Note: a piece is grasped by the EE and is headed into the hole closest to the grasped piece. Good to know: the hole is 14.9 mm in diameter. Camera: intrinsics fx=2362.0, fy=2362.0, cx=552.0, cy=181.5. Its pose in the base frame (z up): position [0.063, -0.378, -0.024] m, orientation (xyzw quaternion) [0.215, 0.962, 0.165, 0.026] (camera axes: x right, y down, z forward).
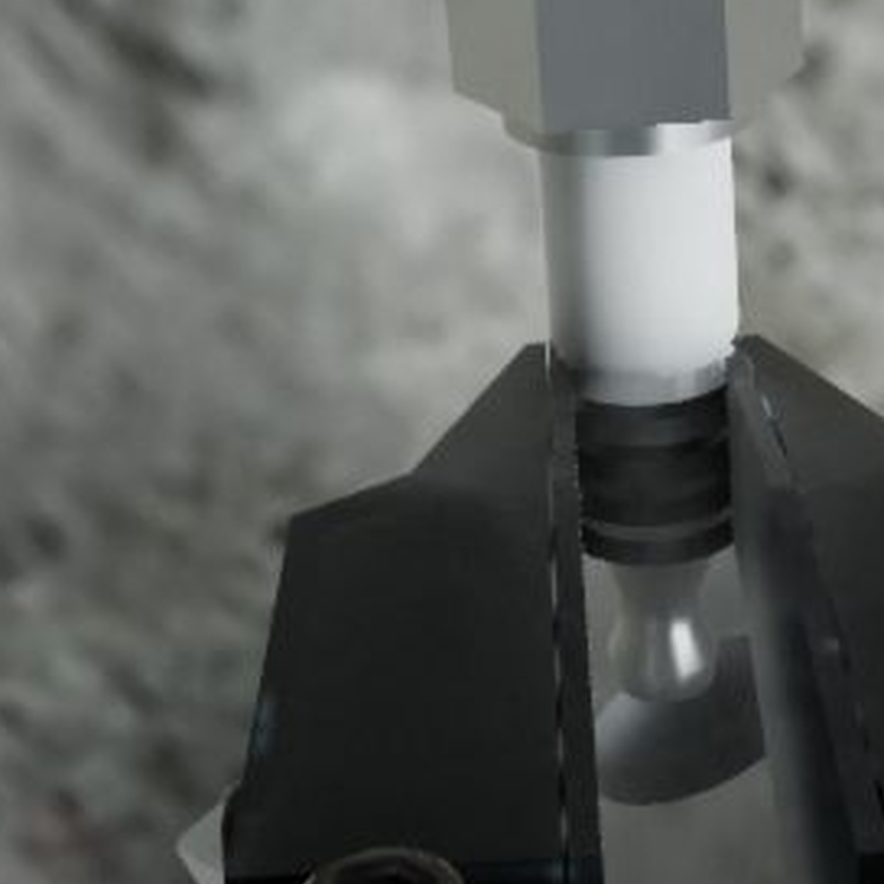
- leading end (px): (664, 676)
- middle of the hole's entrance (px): (696, 717)
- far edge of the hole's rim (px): (666, 659)
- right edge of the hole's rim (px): (810, 656)
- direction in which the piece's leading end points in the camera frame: [0.07, 0.94, 0.33]
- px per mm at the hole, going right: 17.2
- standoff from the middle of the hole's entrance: 3.6 mm
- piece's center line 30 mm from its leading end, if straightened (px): (436, 236)
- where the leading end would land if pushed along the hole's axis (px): (690, 725)
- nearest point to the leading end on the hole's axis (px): (671, 668)
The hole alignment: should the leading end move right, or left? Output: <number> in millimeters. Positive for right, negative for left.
0.5
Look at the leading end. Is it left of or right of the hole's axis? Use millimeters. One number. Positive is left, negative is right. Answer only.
0.5
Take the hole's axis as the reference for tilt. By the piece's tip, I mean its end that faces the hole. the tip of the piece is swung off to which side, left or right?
left
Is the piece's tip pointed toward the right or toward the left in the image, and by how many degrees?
Toward the left, 21°
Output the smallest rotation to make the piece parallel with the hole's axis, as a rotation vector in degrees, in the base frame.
[0, 0, 21]
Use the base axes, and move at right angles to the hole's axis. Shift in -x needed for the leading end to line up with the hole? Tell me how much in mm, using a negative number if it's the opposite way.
0.4
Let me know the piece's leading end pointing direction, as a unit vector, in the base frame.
[0.36, 0.93, 0.00]
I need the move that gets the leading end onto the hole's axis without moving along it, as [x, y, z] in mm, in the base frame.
[-0.4, 0.0, -0.6]
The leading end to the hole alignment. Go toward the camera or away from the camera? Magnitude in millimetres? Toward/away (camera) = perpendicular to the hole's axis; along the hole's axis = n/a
away, 0.5 mm
